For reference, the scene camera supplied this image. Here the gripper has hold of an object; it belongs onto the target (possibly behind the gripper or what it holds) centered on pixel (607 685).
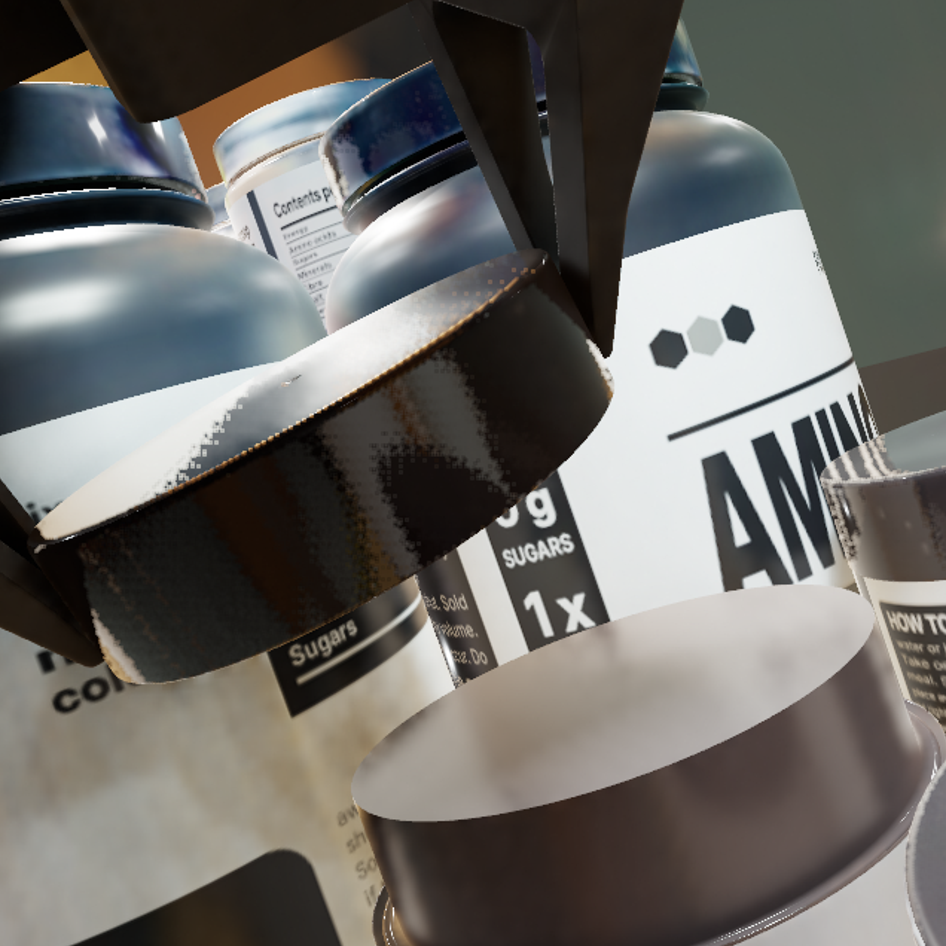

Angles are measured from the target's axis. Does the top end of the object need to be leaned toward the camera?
No
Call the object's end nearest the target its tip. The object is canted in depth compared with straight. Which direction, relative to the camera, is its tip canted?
Away from the camera
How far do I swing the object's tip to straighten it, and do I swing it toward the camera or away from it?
11°, toward the camera
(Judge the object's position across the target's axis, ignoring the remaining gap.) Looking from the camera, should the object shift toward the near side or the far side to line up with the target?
Near side
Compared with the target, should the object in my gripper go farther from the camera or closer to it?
It should go closer to the camera.
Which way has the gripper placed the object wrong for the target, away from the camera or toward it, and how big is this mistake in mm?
Away from the camera, 17.7 mm.
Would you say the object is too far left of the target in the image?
Yes
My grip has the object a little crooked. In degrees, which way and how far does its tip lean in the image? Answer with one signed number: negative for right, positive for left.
-10°
